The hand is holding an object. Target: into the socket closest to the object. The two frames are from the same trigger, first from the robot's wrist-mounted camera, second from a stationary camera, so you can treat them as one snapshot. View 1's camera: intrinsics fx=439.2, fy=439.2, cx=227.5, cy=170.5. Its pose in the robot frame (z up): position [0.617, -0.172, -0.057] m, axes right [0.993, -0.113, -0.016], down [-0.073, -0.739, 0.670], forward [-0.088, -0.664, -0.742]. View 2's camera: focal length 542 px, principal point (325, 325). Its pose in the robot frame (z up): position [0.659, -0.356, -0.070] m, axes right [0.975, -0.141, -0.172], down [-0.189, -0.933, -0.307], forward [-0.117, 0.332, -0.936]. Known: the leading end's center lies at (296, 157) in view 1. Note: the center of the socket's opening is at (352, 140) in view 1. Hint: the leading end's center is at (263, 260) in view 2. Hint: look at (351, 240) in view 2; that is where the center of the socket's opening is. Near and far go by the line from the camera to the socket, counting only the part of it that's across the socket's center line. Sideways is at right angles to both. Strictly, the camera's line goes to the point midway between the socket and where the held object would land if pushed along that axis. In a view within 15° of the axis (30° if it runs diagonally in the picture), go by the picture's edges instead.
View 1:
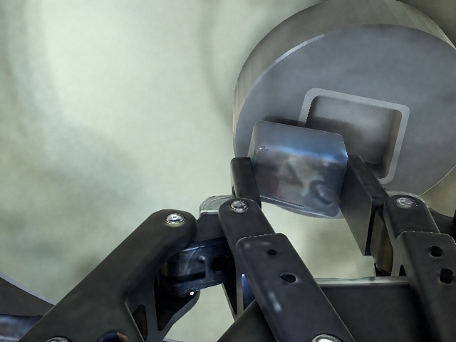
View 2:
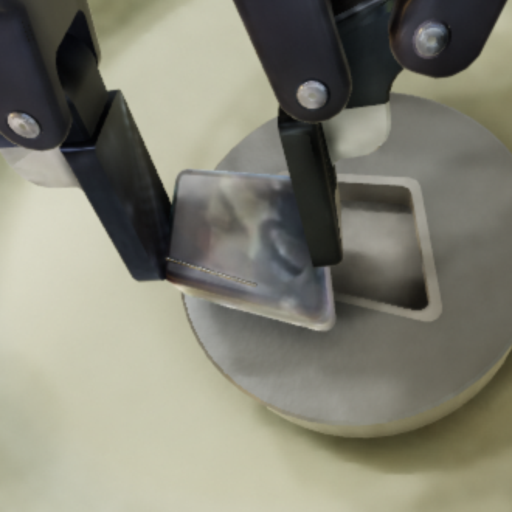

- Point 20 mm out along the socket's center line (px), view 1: (363, 173)
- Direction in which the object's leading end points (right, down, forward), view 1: [0.01, -0.72, 0.69]
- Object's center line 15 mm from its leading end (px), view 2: (246, 238)
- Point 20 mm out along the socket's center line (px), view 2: (340, 201)
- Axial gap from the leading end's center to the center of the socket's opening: 4.9 mm
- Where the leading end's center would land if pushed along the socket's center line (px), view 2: (268, 268)
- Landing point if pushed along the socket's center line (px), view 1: (295, 150)
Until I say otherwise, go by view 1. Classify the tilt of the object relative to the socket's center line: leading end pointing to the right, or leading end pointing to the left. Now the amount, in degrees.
Right, 1°
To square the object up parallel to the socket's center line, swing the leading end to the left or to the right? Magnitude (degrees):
Left, 1°
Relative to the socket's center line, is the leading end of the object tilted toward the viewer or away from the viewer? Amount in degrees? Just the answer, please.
Toward, 4°
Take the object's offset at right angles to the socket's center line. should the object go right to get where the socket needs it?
yes
